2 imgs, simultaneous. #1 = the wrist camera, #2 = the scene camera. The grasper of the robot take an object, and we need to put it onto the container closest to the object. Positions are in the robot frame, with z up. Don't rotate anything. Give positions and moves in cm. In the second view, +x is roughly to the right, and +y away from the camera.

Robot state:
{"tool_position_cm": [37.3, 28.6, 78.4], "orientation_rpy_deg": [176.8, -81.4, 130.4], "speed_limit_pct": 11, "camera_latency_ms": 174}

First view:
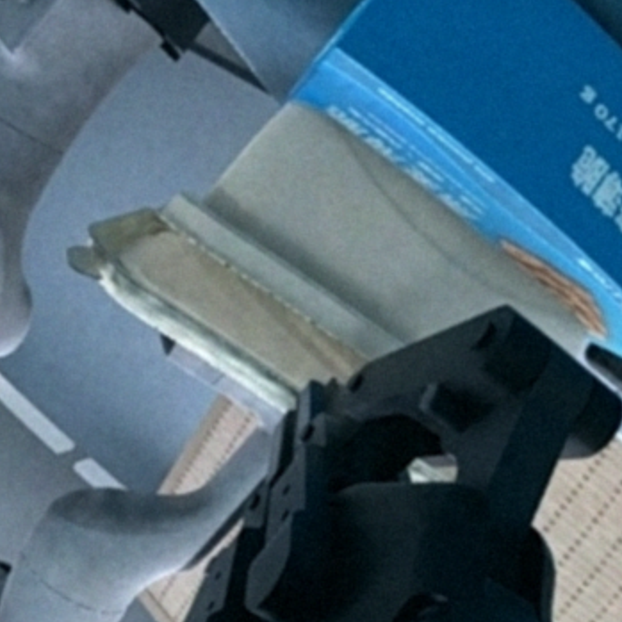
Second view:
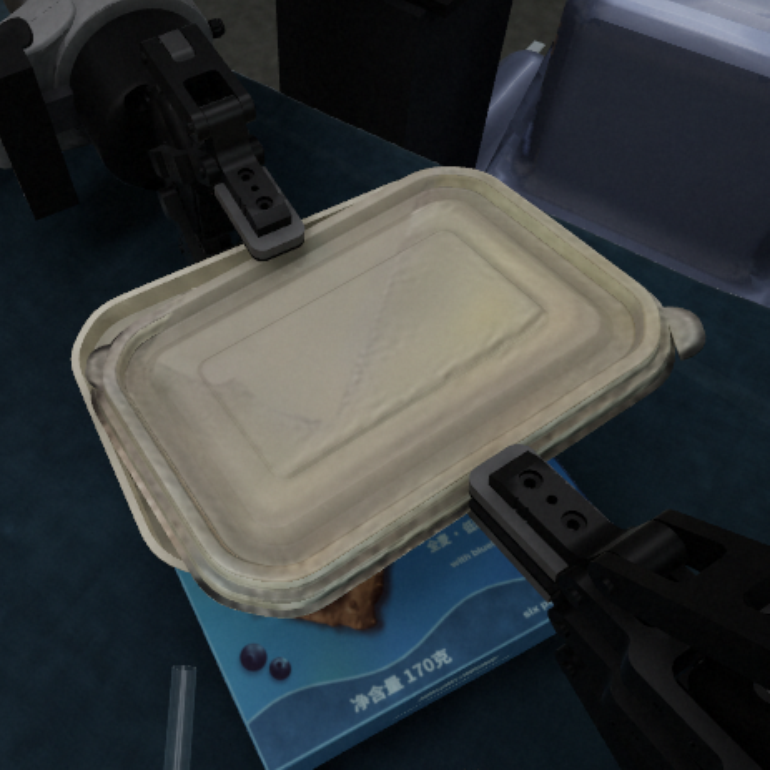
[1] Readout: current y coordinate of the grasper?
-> 28.6 cm
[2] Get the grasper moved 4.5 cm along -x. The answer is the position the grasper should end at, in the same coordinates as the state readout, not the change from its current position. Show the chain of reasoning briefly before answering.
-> Now at [37.3, 28.6, 78.4]
Move by [-4.5, 0.0, 0.0]
x: 37.3 - 4.5 = 32.8
y: 28.6 + 0.0 = 28.6
z: 78.4 + 0.0 = 78.4
Answer: [32.8, 28.6, 78.4]
